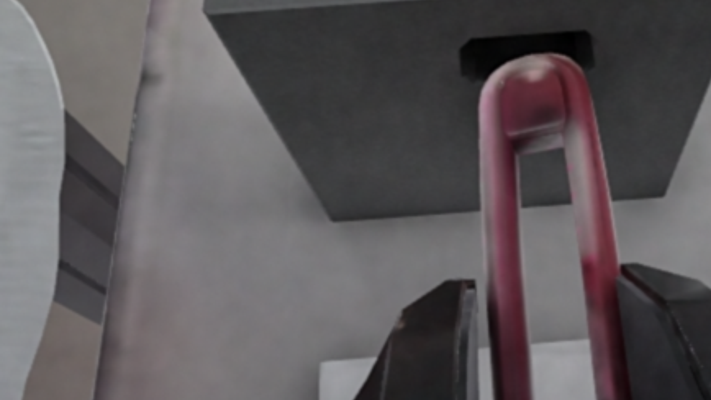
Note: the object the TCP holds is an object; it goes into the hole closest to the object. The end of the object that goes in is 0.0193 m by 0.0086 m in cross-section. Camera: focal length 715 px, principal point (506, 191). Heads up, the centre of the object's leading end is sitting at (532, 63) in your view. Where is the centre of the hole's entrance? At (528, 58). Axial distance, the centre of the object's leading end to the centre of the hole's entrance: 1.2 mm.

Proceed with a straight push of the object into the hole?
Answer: No. Turn the object 13 deg clockwise, as seen from its rear end. Then slide it straight in.
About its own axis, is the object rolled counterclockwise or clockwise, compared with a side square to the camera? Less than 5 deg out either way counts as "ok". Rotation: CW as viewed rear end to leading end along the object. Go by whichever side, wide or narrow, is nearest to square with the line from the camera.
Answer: counterclockwise
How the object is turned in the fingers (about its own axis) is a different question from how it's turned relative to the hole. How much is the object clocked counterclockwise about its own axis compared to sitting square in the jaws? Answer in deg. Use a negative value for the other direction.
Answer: 13
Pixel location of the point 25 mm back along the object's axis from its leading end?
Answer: (544, 190)
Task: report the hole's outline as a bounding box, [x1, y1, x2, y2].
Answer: [457, 30, 598, 85]
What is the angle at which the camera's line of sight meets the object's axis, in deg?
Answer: 53 deg
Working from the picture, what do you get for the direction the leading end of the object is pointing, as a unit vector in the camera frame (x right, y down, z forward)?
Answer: [-0.06, -0.89, 0.46]
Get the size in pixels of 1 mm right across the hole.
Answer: 5.7
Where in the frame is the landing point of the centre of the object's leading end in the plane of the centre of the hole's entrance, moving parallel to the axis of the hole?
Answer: (531, 57)
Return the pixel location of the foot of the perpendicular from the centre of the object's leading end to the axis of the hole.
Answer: (528, 64)
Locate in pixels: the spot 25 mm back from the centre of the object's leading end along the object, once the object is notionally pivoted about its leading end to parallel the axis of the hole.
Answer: (546, 191)
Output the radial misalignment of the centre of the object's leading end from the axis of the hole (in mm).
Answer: 0.7 mm
